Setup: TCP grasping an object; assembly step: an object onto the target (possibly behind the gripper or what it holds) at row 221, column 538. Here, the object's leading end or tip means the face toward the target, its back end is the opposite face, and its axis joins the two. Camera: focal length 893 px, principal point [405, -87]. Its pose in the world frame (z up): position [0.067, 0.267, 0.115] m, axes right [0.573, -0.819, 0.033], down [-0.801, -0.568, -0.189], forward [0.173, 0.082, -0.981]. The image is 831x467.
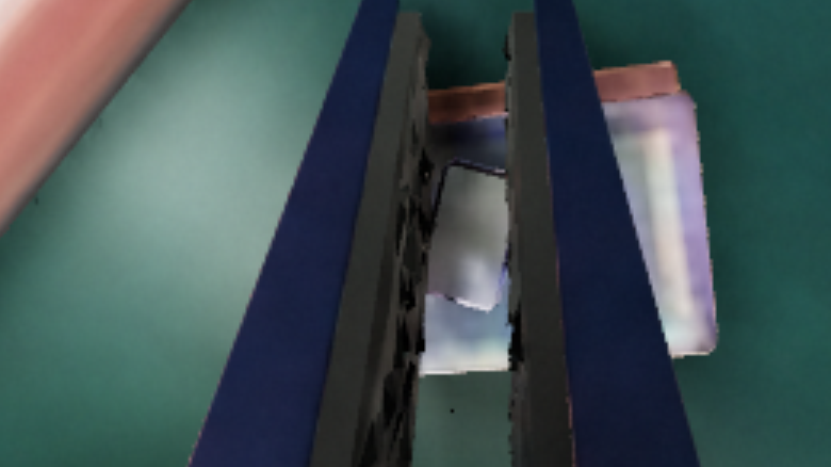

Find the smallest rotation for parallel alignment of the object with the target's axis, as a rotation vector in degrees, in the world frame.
[6, 5, 0]
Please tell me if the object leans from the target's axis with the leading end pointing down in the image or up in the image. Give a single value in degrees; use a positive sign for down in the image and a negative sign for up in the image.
-1
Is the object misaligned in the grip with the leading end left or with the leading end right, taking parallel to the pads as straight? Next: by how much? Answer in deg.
Unclear from this view: somewhere between 7 degrees left and 22 degrees right. I'd look again from closer, or from another side.
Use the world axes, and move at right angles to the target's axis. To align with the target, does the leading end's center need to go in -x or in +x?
+x
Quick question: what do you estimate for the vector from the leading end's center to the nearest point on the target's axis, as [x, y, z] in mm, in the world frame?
[4.7, -6.2, 0.0]
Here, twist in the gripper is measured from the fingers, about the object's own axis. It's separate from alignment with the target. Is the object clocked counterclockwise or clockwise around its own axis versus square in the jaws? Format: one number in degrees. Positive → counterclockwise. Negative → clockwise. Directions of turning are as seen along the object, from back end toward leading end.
-14
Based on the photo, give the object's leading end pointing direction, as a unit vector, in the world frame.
[0.09, -0.10, -0.99]
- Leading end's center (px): [471, 230]
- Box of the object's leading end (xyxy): [416, 155, 525, 307]
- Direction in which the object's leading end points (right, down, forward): [0.10, 0.17, 0.98]
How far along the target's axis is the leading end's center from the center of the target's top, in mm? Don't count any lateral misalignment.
Can't tell exactly from nearly end-on: probably 0 to 9 mm. A look from the side would settle it.
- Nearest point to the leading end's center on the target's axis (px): [544, 226]
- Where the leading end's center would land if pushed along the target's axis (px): [467, 225]
